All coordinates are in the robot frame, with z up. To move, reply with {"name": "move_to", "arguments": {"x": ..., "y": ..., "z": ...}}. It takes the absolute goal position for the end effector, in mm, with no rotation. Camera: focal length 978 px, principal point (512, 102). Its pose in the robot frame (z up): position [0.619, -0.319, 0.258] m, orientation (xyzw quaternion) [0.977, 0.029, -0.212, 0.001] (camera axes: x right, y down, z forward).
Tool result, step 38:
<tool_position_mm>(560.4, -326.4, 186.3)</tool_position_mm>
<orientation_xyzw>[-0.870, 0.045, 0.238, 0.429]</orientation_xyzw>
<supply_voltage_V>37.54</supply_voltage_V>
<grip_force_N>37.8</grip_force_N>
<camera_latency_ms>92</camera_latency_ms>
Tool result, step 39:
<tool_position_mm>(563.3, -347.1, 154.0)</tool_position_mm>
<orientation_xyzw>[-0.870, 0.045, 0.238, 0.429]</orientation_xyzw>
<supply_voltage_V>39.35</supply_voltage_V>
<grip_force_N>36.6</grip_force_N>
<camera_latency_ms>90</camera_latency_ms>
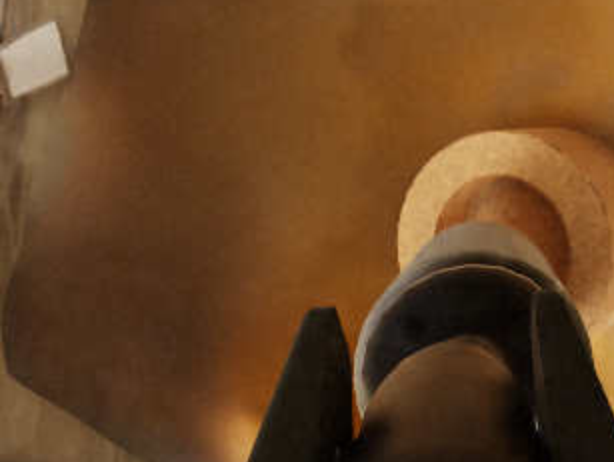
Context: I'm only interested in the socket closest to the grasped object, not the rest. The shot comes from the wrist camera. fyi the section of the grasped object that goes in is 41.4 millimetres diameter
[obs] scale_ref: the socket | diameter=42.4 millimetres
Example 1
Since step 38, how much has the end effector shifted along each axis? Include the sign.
(2.9, -20.7, -32.3)
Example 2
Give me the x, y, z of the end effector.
(563.3, -347.1, 154.0)
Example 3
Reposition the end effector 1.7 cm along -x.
{"name": "move_to", "arguments": {"x": 546.3, "y": -347.1, "z": 154.0}}
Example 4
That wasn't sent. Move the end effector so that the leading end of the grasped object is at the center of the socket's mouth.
{"name": "move_to", "arguments": {"x": 561.7, "y": -336.1, "z": 140.0}}
